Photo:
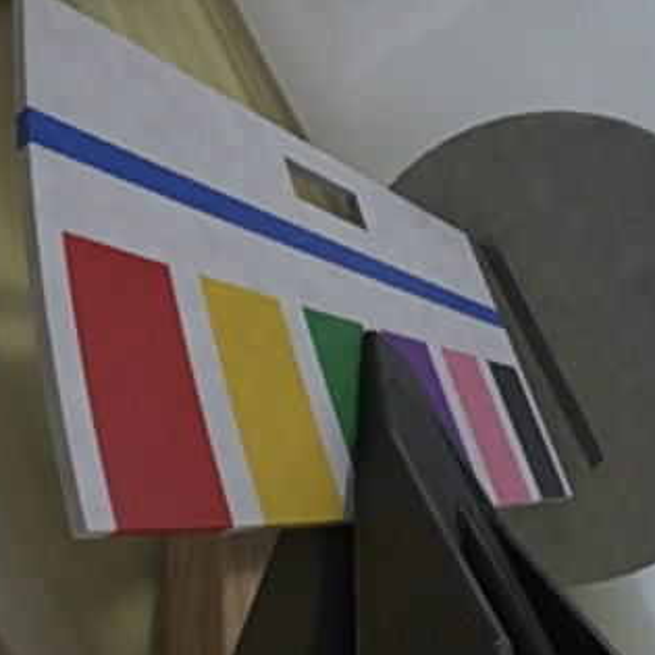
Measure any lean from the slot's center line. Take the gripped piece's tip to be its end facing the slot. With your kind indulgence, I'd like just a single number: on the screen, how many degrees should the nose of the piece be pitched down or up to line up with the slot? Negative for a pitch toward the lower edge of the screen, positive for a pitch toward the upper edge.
+8.4°

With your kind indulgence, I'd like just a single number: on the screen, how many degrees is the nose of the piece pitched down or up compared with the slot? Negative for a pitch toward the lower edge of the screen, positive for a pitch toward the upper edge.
-8.4°

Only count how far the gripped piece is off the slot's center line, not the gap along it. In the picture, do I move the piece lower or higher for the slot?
Move it higher in the picture.

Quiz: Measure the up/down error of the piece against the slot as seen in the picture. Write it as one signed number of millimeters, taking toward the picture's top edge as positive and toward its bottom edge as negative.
-2 mm

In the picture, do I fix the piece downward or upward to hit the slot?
Fix it upward in the picture.

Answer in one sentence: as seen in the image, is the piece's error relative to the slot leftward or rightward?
Its error is rightward.

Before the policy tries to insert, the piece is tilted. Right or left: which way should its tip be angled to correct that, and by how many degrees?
Left, 5.6 degrees

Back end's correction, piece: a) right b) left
a
